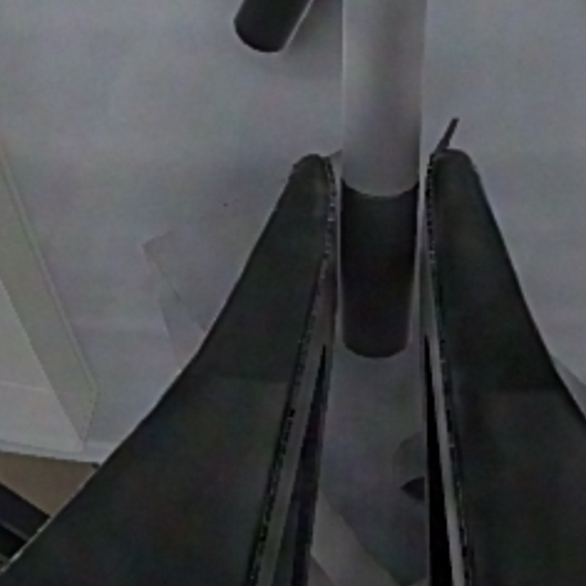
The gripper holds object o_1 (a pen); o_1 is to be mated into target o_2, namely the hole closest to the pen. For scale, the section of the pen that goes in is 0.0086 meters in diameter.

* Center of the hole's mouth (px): (434, 466)
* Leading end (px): (376, 335)
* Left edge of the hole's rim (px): (391, 464)
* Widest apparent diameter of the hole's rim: 86 px
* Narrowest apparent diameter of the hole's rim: 73 px
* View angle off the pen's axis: 47.2°
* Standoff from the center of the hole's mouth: 20.7 mm
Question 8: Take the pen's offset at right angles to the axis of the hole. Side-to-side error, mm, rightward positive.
-7.9 mm
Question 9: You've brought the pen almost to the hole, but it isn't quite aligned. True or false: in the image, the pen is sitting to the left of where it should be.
True
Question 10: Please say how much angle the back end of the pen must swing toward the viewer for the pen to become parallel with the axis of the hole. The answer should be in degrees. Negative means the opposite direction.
14.8
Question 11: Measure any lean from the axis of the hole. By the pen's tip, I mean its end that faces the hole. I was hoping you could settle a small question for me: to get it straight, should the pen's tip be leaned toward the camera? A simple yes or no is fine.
No
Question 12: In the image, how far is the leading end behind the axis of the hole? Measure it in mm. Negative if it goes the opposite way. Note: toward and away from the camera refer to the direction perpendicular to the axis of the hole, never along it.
7.9
